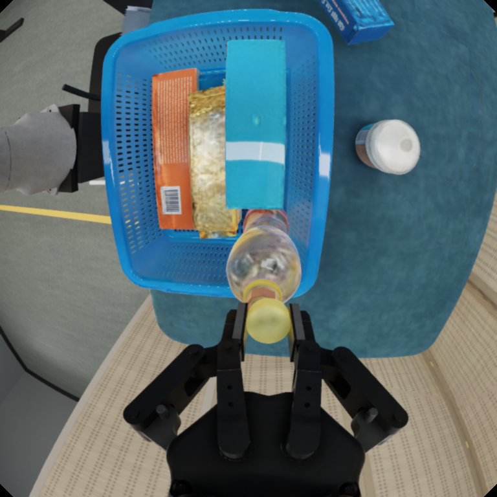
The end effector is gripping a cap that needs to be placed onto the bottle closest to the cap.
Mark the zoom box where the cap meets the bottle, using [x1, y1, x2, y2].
[220, 260, 320, 360]
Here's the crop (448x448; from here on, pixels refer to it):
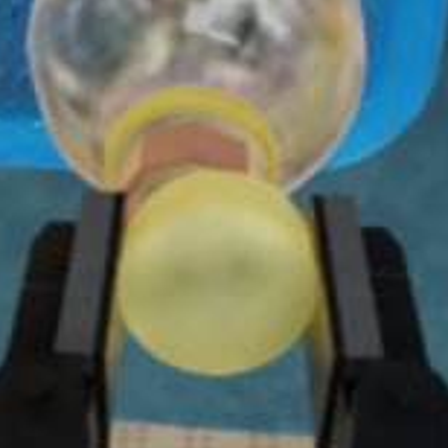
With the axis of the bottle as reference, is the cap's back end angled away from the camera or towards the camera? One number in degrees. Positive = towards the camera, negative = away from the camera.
14
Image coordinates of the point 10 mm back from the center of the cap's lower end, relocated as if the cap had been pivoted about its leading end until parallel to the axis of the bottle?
(216, 296)
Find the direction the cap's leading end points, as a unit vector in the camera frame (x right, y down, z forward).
[0.08, -0.18, 0.98]
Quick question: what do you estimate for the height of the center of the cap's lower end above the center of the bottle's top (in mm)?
6.7 mm
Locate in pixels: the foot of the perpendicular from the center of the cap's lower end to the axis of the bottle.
(187, 242)
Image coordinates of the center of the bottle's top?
(188, 215)
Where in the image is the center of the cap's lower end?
(217, 253)
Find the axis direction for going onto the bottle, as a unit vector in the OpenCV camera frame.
[0.08, -0.41, 0.91]
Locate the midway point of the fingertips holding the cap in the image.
(216, 263)
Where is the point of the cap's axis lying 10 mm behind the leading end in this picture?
(217, 283)
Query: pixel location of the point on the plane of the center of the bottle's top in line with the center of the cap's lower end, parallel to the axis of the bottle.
(218, 226)
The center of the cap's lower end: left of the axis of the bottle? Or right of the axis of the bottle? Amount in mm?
Right, 4.7 mm
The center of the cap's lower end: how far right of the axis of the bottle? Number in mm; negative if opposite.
4.7
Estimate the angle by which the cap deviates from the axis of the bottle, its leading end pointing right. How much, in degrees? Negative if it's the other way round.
0
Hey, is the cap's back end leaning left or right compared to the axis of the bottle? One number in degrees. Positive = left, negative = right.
0
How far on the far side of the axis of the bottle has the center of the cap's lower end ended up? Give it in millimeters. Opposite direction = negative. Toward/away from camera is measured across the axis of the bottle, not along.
2.0
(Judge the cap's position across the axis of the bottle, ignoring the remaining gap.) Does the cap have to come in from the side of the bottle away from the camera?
Yes
